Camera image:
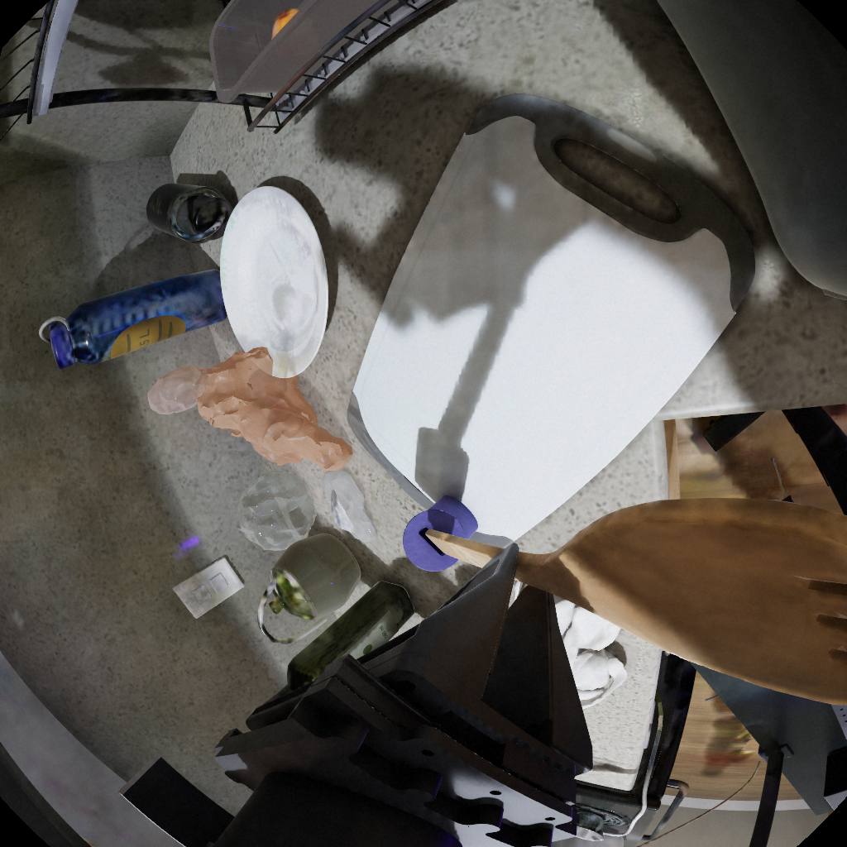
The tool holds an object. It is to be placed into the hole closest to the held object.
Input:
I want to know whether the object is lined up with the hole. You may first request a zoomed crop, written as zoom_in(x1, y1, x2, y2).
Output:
zoom_in(380, 490, 480, 590)
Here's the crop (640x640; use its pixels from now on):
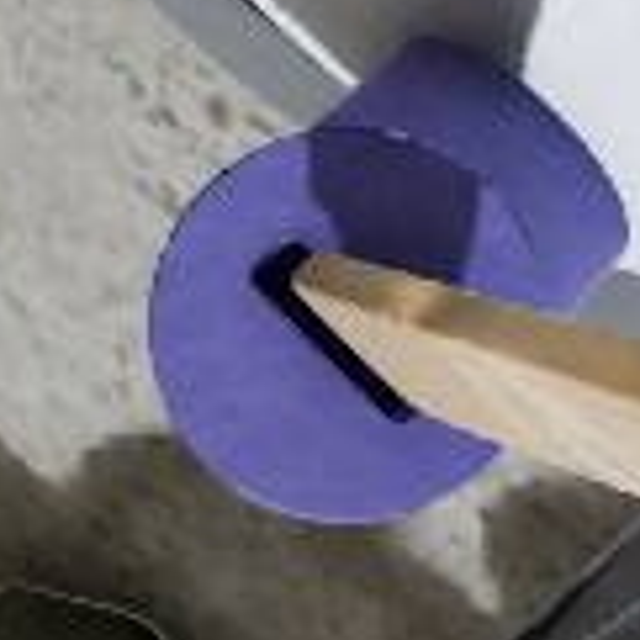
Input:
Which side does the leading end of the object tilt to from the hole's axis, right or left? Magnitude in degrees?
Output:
Left, 10 deg
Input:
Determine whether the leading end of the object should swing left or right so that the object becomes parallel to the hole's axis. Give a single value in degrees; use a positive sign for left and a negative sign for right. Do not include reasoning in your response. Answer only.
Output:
-10
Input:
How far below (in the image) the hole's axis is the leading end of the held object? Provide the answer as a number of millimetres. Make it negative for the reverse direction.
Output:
0.6
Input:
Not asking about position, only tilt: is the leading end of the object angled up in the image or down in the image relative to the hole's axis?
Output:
Up
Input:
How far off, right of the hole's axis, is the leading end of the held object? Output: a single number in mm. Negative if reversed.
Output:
1.9
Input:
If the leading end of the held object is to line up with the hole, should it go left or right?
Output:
Left
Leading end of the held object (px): x=365, y=329
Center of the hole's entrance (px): x=349, y=324
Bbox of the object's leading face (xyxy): [288, 251, 442, 405]
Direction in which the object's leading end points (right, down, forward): [-0.18, 0.22, 0.96]
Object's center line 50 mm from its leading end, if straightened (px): x=384, y=323
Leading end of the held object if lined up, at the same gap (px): x=350, y=324
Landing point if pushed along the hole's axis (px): x=364, y=329
